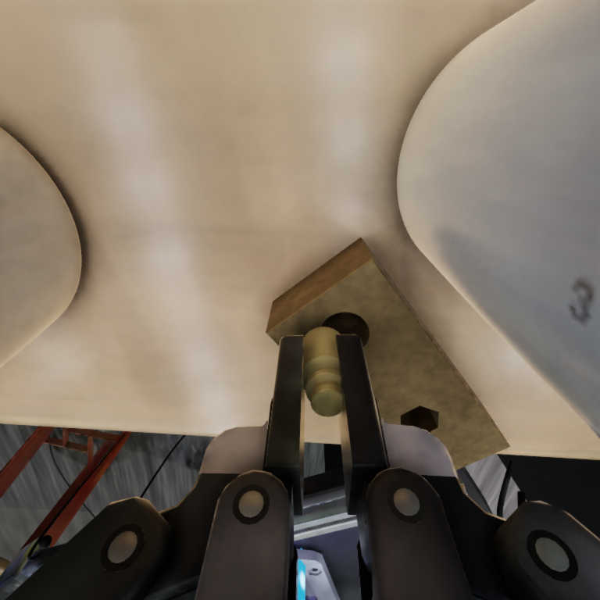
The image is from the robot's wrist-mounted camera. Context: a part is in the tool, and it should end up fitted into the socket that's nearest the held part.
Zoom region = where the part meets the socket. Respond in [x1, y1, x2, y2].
[210, 290, 390, 470]
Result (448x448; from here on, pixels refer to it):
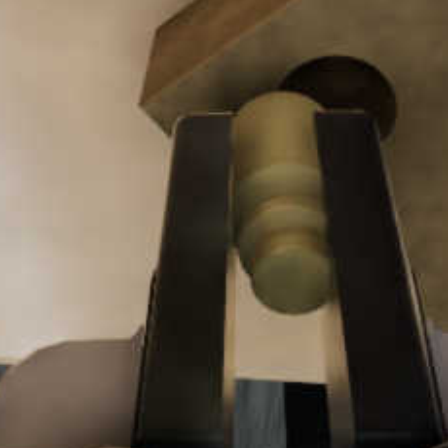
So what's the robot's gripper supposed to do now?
Move the part 6.8 mm to the right and 1.5 mm nearer to the camera. Then slide it straight in.
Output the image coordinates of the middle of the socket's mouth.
[334, 110]
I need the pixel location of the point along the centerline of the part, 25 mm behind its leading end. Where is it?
[290, 278]
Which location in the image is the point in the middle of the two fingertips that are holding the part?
[276, 173]
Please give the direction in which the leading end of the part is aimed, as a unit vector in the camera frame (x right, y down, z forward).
[0.03, -0.41, 0.91]
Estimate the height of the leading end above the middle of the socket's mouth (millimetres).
2.2 mm
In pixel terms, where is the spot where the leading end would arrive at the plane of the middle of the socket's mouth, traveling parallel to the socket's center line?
[281, 126]
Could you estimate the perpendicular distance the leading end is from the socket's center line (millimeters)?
6.9 mm
